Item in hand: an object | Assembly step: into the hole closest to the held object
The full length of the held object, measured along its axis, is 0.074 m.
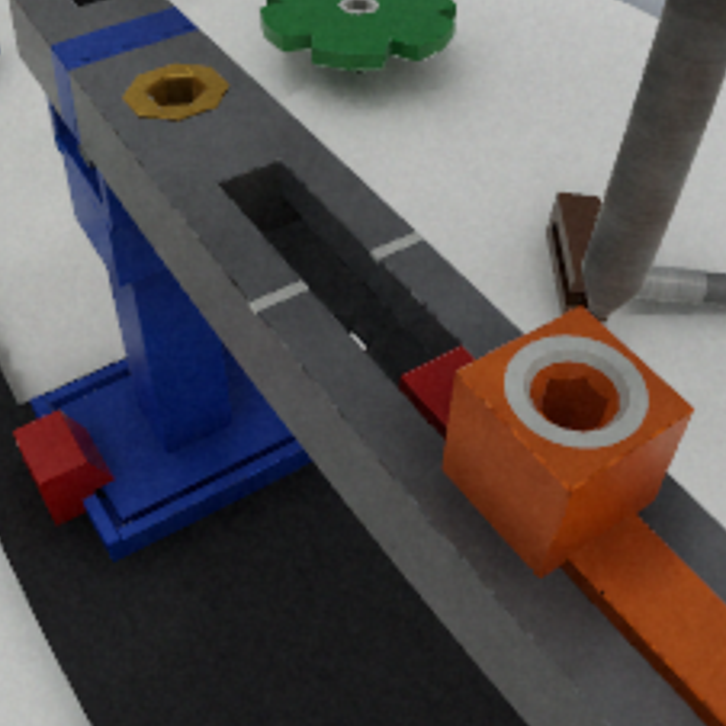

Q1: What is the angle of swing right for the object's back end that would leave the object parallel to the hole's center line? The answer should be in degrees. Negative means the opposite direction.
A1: -3
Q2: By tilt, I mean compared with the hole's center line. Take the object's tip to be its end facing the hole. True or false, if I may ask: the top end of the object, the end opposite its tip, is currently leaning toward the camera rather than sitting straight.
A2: True
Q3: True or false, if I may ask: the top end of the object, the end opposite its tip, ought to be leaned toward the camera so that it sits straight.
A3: False
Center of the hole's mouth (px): (576, 389)
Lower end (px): (600, 310)
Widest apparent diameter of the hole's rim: 98 px
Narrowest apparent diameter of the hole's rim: 73 px
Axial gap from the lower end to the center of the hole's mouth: 11 mm
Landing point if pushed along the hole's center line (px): (577, 388)
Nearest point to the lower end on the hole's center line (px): (599, 310)
